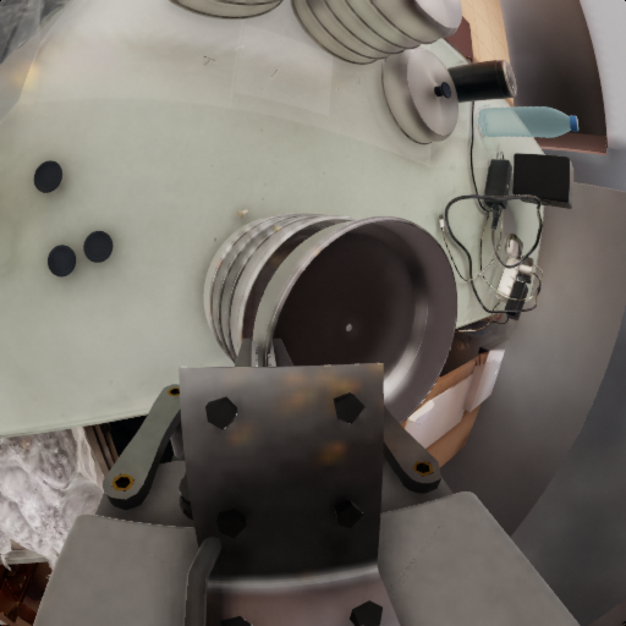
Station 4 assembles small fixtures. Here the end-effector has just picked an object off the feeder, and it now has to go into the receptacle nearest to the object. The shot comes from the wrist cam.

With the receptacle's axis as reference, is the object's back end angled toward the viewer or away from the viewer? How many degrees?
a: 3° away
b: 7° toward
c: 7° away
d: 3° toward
b
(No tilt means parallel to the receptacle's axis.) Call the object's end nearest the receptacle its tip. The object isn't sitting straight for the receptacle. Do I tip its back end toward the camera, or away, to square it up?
Away
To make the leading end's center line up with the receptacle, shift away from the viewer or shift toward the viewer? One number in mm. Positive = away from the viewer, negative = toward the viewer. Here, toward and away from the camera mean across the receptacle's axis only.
+2.0
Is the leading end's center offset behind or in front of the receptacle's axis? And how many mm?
in front, 2.0 mm
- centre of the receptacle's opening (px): (334, 319)
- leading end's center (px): (347, 327)
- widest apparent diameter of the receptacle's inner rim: 194 px
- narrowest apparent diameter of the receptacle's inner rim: 145 px
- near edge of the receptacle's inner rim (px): (253, 282)
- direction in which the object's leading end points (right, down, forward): [-0.49, -0.26, 0.84]
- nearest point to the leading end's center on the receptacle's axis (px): (350, 326)
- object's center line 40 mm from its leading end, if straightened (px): (389, 346)
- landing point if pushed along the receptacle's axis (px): (331, 319)
